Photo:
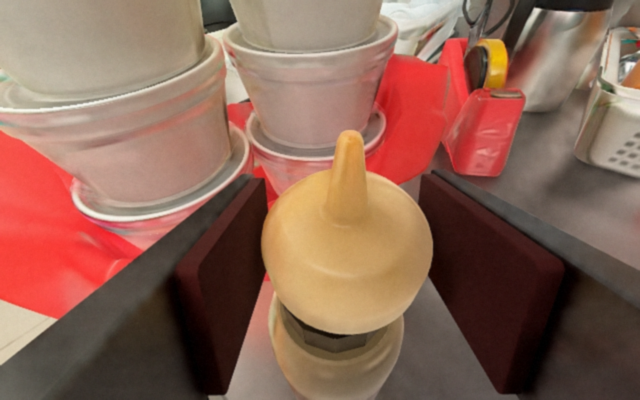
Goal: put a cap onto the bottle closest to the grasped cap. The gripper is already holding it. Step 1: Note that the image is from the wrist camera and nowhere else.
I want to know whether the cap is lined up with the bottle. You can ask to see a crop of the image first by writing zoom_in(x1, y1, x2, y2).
zoom_in(120, 50, 470, 400)
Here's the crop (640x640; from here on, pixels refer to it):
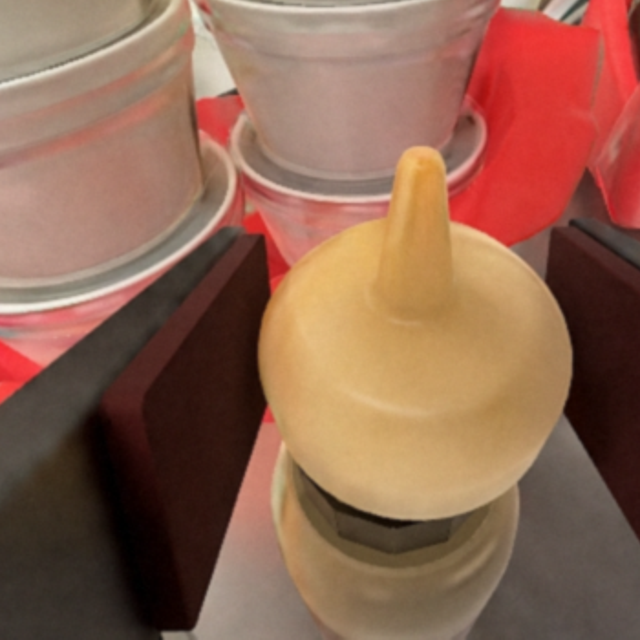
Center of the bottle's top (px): (393, 417)
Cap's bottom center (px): (408, 375)
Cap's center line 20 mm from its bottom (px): (413, 295)
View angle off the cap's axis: 29.4°
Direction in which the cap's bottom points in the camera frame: [0.04, 0.65, 0.75]

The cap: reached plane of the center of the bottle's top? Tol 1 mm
No
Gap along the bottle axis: 14.0 mm
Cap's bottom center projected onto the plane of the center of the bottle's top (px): (407, 420)
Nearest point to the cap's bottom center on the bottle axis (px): (394, 372)
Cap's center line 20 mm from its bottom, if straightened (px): (412, 287)

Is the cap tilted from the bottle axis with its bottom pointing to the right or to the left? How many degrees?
0.4° left

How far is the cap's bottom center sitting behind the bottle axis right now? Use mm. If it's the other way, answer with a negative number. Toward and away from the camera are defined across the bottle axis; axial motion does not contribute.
-0.4

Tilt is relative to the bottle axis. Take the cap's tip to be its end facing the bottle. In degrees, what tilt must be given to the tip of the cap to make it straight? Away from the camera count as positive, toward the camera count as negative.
-3.9°

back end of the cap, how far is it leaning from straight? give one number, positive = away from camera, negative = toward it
-3.9°
